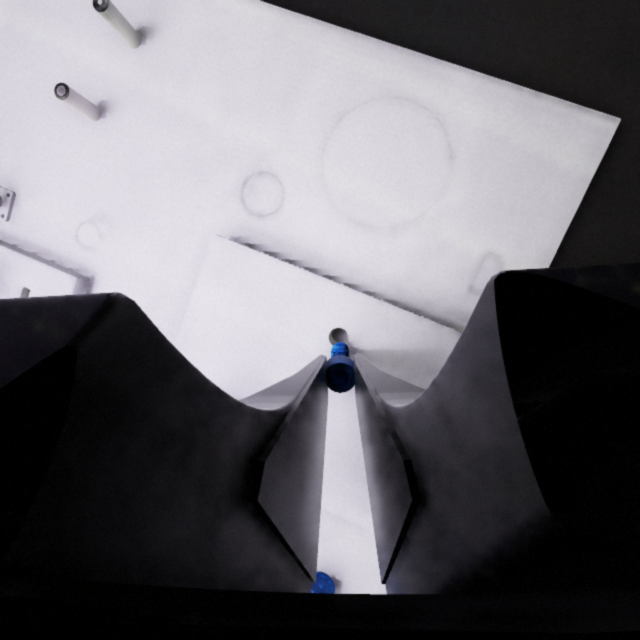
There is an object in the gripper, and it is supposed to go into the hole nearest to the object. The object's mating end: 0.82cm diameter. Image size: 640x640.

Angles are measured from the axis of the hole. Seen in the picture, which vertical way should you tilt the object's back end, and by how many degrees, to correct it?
Up, 12°

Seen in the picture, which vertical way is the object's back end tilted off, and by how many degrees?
Down, 12°

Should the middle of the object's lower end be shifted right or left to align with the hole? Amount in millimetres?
1 mm left

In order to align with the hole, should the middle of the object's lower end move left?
Yes

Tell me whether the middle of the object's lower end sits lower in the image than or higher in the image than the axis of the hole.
Lower

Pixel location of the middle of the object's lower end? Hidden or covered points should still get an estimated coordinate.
(340, 349)

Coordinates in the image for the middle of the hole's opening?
(338, 337)

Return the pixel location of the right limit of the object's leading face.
(348, 349)

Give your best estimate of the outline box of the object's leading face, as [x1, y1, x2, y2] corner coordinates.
[331, 341, 348, 358]

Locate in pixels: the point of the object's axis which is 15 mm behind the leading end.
(339, 363)

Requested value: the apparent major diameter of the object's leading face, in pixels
18

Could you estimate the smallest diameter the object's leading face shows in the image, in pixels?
16

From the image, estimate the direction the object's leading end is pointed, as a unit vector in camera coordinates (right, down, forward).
[0.06, -0.29, 0.96]

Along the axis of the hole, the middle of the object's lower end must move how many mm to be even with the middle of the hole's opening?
Can't tell exactly from nearly end-on: about 0 to 12 mm. A side view would settle it.

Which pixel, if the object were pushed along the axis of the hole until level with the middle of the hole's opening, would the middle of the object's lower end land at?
(340, 349)

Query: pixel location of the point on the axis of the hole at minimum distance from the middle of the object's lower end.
(338, 338)

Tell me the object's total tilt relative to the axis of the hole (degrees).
12
